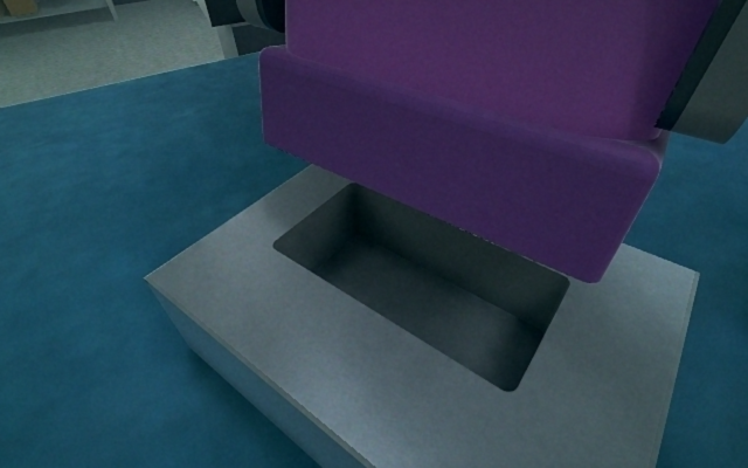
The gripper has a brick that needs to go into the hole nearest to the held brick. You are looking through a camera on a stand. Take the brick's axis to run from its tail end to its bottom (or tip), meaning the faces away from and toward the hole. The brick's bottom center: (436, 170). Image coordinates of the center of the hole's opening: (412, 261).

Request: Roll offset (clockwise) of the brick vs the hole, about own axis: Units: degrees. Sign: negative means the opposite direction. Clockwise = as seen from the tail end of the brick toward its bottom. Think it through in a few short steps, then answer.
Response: Across its bottom, its midline runs from (313, 124) to (616, 238)
Matched to the hole, that would run from (314, 124) to (616, 239)
So it's rolled about 1° counterclockwise
So: -1

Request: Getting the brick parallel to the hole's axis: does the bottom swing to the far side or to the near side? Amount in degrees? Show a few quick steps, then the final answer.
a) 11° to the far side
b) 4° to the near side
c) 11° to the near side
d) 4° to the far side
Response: If it were straight, the brick would be seen about 55° from end-on
It's seen about 66° from end-on
Its tail end leans 66 - 55 = 11° to the far side, so its bottom points to the near side
So: a

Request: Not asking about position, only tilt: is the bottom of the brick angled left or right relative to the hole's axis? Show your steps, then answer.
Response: Bottom at (436, 170)
20 mm back along its center line: (459, 61)
If it were straight, that would be at (447, 67)
The difference has a component of 12.3 px right
At about 6.19 px/mm, that's 12.3 / 6.19 = 2.0 mm
Its tail end leans asin(2.0 / 20) = 6° that way, so its bottom points left
So: left

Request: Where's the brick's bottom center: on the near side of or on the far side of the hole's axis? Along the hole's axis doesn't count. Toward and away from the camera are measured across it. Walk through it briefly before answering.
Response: Bottom at (436, 170), hole at (412, 261)
Gap along the axis ≈ 29.8 mm
Pushed straight in, it lands at (426, 270)
Its miss has a component of 7.6 px to the near side
Scale that way ≈ 3.01 px/mm
Offset = 7.6 / 3.01 = 2.5 mm
So: near side

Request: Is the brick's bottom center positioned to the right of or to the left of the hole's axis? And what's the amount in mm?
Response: right, 3.6 mm

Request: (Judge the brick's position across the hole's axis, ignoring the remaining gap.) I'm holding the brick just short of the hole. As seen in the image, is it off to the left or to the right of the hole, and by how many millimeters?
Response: To the right, 3.6 mm
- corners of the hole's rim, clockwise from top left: (268, 245), (352, 180), (572, 279), (512, 396)
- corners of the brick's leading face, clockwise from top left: (258, 141), (356, 111), (630, 202), (597, 289)
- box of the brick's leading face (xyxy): [258, 111, 630, 289]
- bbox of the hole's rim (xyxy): [268, 180, 572, 396]
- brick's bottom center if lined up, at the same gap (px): (419, 162)
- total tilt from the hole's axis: 12°
